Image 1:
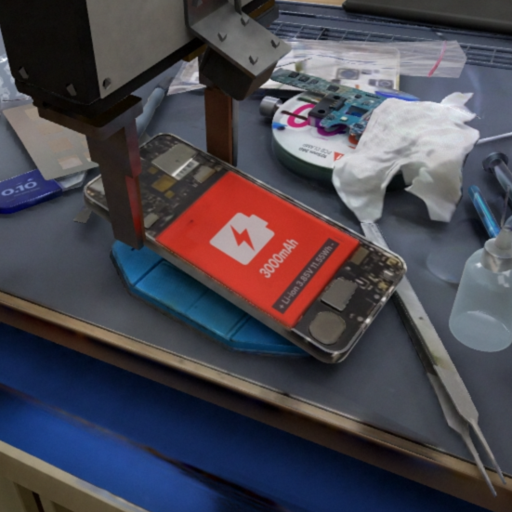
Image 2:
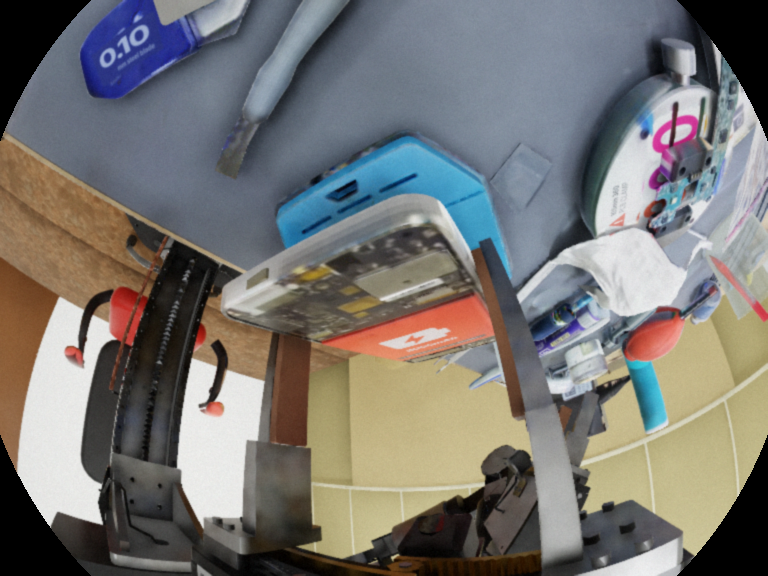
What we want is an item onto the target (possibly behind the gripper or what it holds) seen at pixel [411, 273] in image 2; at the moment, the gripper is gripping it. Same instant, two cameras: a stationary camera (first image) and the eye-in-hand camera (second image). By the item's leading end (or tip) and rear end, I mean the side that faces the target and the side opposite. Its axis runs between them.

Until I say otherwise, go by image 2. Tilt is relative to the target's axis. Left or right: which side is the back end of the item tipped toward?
Right
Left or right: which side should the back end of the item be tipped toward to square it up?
Left
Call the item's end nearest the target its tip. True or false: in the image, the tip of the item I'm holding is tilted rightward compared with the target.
False
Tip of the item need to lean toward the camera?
No
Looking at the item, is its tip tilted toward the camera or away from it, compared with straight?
toward
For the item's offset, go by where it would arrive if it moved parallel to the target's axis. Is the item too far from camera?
Yes
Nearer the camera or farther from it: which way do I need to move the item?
Nearer the camera.
